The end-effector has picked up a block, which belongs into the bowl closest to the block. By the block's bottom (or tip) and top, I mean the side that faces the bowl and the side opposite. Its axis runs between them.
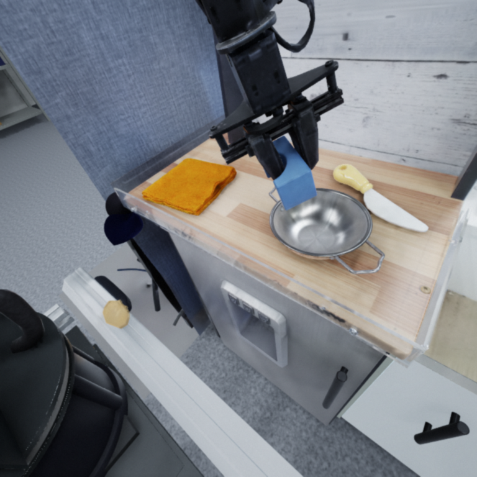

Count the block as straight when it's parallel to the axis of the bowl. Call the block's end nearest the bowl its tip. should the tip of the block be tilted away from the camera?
no
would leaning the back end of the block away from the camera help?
yes
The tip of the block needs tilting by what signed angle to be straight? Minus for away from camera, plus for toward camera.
+10°
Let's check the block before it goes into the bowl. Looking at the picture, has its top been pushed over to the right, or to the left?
Left
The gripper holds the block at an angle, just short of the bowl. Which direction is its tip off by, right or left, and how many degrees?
Right, 14 degrees
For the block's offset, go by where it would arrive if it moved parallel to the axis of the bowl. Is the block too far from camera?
Yes
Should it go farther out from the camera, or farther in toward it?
Farther in toward the camera, 6 mm.
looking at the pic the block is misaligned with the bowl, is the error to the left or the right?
to the left
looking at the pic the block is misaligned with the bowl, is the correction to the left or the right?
to the right
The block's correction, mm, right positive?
29 mm
